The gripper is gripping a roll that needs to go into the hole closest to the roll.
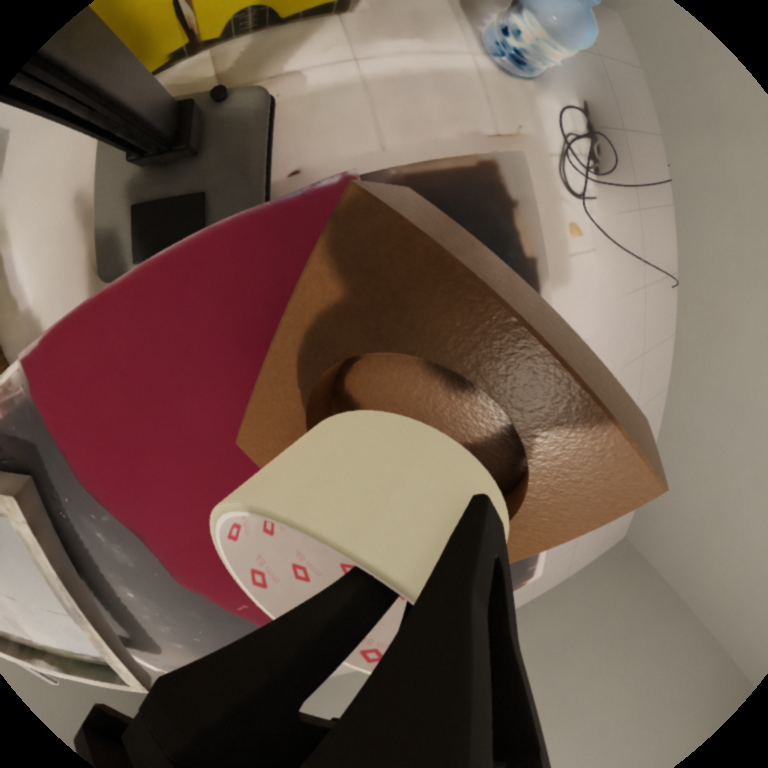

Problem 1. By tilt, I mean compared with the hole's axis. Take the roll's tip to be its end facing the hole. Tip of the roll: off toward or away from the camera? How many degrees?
Away, 6°

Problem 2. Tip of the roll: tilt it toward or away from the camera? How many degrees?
Toward, 6°

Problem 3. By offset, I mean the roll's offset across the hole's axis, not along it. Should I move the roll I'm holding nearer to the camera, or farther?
I should move it nearer.

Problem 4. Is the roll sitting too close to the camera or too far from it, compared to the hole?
Too far

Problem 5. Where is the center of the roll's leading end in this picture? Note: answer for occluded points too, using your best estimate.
(392, 513)

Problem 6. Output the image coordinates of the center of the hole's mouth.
(405, 466)

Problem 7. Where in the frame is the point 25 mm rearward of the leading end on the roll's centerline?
(360, 562)

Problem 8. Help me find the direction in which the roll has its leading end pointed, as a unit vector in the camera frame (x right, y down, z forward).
[0.42, -0.36, 0.83]

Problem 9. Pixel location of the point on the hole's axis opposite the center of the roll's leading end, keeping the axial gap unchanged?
(389, 490)

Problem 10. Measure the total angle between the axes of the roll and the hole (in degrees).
6°
